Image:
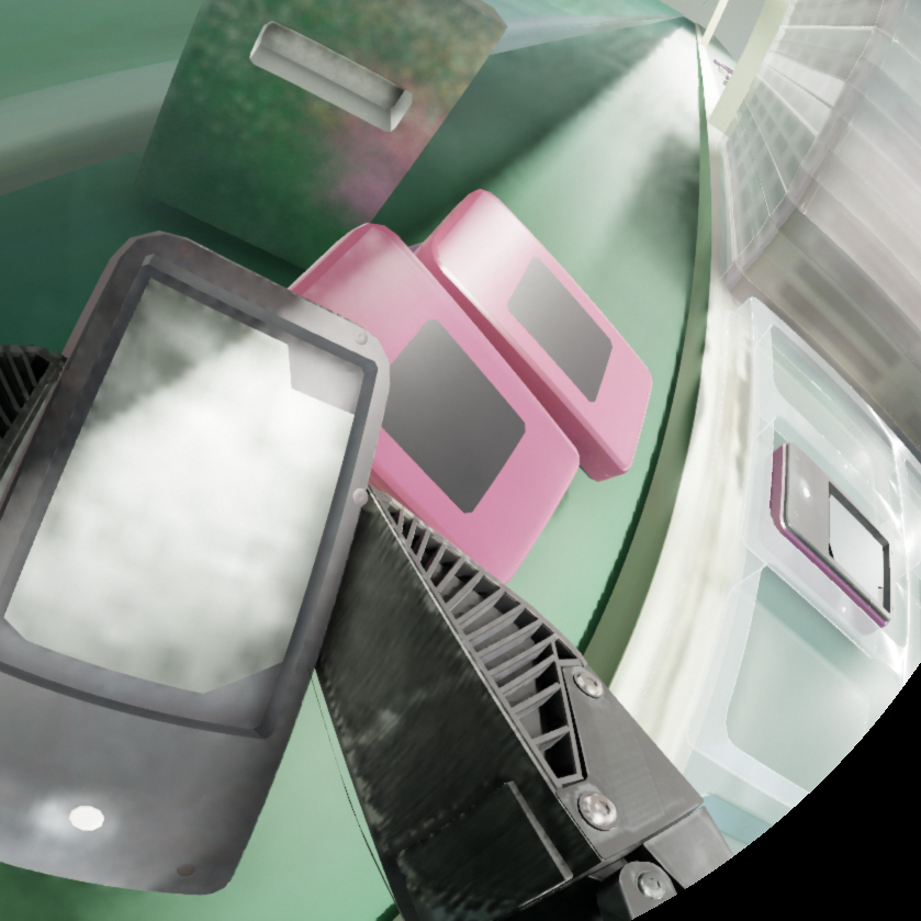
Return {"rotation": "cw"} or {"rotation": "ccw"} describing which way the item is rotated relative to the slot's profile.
{"rotation": "cw"}
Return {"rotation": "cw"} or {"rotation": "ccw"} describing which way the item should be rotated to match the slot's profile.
{"rotation": "ccw"}
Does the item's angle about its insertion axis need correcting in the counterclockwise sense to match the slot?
Yes.
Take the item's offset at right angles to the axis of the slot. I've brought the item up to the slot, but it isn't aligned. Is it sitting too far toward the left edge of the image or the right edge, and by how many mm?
The left edge, 2.5 mm
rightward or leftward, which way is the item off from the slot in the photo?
leftward
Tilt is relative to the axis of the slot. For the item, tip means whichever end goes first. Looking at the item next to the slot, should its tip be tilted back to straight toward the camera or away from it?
Its tip should be tilted back away from the camera.
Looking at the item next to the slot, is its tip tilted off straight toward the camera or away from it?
Its tip is tilted off toward the camera.
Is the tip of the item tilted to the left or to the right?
The tip is tilted to the right.
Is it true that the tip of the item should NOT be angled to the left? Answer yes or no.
no
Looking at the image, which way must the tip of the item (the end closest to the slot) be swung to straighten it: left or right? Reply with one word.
left
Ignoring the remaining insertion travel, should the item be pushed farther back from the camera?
No.
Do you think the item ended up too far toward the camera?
No
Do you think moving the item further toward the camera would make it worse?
No
